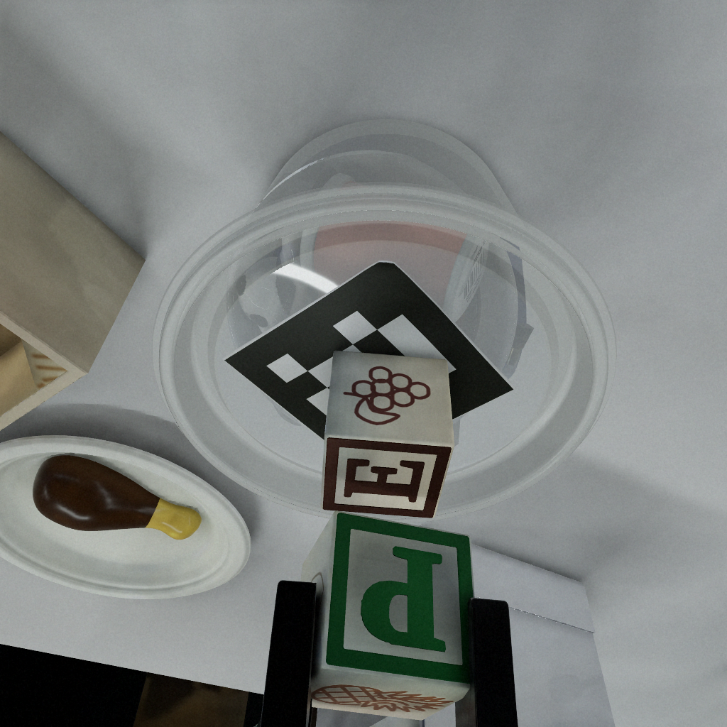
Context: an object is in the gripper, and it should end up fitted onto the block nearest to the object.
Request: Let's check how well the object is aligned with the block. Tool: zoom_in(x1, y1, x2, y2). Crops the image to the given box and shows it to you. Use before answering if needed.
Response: zoom_in(240, 277, 690, 727)
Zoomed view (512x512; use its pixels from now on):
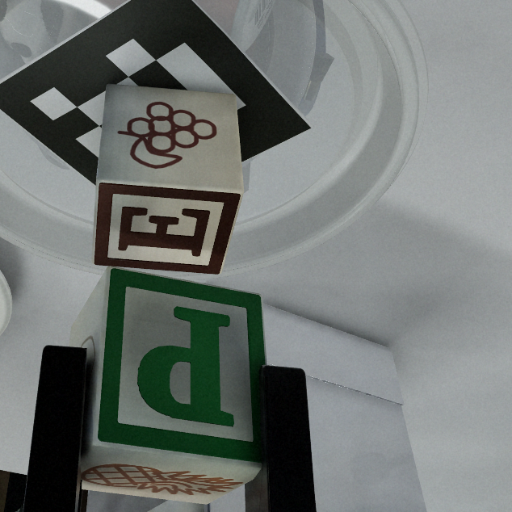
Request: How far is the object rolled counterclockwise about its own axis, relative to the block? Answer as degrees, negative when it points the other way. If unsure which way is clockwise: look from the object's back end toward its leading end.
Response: -13
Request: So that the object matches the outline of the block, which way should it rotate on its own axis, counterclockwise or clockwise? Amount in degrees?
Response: 13° counterclockwise
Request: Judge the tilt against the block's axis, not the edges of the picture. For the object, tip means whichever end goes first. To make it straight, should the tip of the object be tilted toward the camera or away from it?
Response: The tip should be tilted 7° away from the camera.
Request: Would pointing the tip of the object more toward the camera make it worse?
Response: Yes
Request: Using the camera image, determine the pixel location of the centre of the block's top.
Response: (163, 232)
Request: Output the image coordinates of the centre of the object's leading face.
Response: (161, 310)
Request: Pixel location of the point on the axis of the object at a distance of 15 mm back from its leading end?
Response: (159, 389)
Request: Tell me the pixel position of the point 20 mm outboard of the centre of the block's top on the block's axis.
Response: (161, 317)
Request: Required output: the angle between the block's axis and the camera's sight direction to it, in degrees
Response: 53
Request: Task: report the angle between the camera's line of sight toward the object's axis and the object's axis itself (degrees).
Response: 66
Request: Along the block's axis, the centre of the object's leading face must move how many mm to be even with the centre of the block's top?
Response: 18 mm
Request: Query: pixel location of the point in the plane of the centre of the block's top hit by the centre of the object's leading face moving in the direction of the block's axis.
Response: (163, 233)
